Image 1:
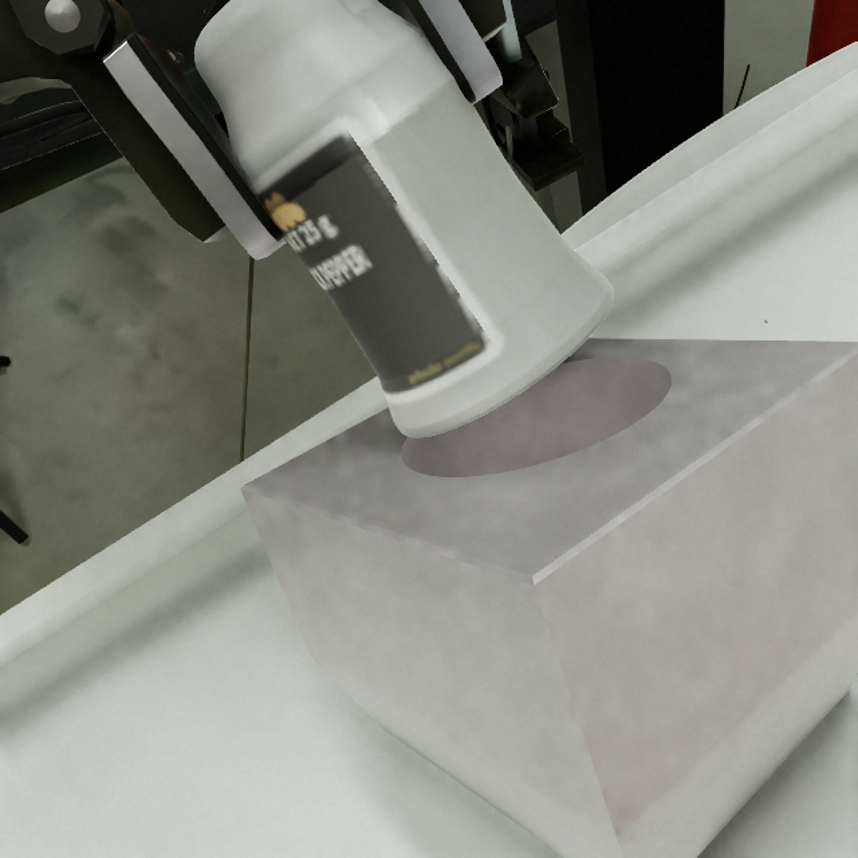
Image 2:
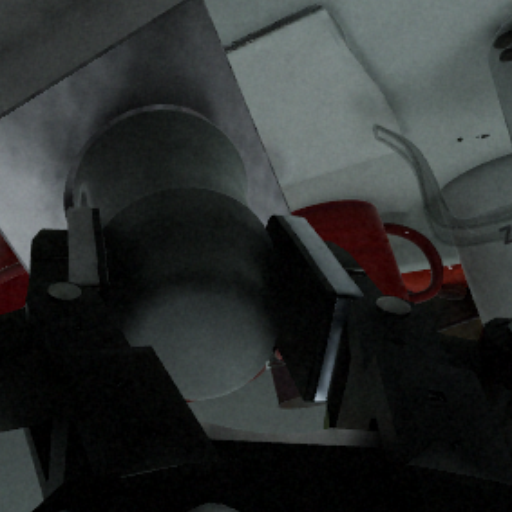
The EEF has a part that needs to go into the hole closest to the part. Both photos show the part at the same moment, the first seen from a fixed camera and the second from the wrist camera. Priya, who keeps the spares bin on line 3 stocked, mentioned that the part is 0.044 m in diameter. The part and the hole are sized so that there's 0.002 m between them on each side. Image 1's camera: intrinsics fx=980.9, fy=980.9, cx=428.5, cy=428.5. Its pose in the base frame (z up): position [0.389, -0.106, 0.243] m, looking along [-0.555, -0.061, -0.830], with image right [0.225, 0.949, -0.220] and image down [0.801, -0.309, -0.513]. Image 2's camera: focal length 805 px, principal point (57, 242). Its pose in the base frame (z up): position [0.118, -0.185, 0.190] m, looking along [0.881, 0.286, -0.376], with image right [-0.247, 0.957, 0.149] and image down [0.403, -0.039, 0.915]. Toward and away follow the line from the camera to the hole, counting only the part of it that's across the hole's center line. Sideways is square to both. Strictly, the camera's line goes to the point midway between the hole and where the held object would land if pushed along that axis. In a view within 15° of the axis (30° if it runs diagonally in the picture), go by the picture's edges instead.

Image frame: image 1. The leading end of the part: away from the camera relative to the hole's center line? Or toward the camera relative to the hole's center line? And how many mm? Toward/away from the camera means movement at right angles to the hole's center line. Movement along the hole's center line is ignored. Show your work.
Image 1: leading end at (505, 361), hole at (532, 411)
Image 2: leading end at (158, 190), hole at (149, 189)
Let g be the gap along the axis, d the offset away from image 1's camera, and s the offset to the right in image 1
s ≈ -1.8 mm
In image 1 it looks 9.8 mm out along the axis: 0.95 g + 0.32 d = 9.8
In image 2 it looks 1.8 mm out along the axis: 0.55 g - 0.56 d + 0.62 s = 1.8
Solving: g = 9.1 mm, d = 3.7 mm
=> Away, 3.7 mm
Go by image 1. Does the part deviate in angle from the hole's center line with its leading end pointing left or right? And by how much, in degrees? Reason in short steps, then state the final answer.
Leading end at (505, 361)
50 mm back along its center line: (335, 111)
If it were straight, that would be at (414, 70)
The difference has a component of 87.6 px left
At about 6.29 px/mm, that's 87.6 / 6.29 = 13.9 mm
Its tail end leans asin(13.9 / 50) = 16° that way, so its leading end points right
=> Right, 16°
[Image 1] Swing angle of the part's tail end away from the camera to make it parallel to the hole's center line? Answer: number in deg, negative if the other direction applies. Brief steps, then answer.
If it were straight, the part would be seen about 74° from end-on
It's seen about 75° from end-on
Its tail end leans 75 - 74 = 1° away from the camera, so its leading end points toward the camera
=> -1
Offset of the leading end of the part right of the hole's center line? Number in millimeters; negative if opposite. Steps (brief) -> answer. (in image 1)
Leading end at (505, 361), hole at (532, 411)
Gap along the axis ≈ 9.1 mm
Pushed straight in, it lands at (520, 408)
Its miss has a component of 10.6 px left
Scale that way ≈ 5.75 px/mm
Offset = 10.6 / 5.75 = 1.8 mm
=> -1.8
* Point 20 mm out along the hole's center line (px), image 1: (499, 303)
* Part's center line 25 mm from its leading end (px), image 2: (170, 233)
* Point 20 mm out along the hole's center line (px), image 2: (179, 223)
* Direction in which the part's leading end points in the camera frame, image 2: [0.01, -0.45, 0.89]
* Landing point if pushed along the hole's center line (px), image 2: (146, 176)
